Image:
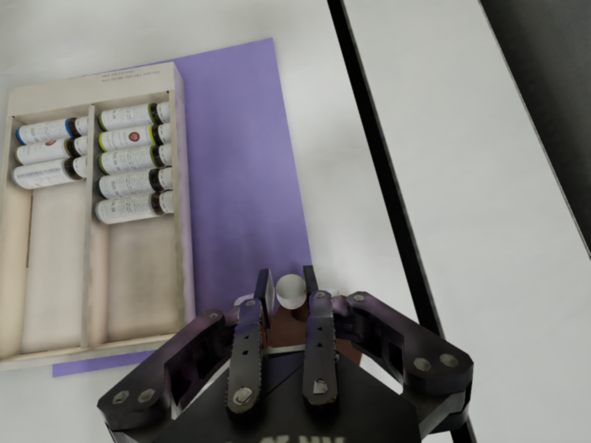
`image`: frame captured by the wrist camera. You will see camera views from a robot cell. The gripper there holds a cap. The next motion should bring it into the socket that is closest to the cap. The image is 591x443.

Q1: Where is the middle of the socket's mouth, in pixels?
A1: [304, 308]
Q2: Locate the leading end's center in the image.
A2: [292, 296]
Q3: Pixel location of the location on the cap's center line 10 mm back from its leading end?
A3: [291, 288]
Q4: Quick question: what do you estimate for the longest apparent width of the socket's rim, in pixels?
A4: 31 px
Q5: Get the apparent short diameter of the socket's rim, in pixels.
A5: 26 px
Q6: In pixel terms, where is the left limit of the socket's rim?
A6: [289, 310]
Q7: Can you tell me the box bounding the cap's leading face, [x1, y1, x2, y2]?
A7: [278, 284, 306, 309]
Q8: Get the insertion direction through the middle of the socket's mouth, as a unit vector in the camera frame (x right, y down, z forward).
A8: [0.09, 0.81, 0.58]
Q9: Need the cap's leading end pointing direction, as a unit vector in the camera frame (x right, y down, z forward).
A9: [0.08, 0.73, 0.68]
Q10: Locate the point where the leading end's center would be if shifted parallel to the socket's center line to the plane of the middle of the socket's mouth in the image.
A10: [293, 304]
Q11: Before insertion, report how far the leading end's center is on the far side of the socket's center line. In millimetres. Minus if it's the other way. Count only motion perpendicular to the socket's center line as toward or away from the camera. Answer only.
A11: 4
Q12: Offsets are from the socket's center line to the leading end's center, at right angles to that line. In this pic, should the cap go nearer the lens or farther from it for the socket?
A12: Nearer
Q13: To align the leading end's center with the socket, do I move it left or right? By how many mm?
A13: right, 8 mm
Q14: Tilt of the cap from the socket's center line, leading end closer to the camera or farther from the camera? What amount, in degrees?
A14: farther, 8 degrees
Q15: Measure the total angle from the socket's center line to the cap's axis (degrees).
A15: 8 degrees
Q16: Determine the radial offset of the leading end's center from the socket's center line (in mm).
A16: 9 mm
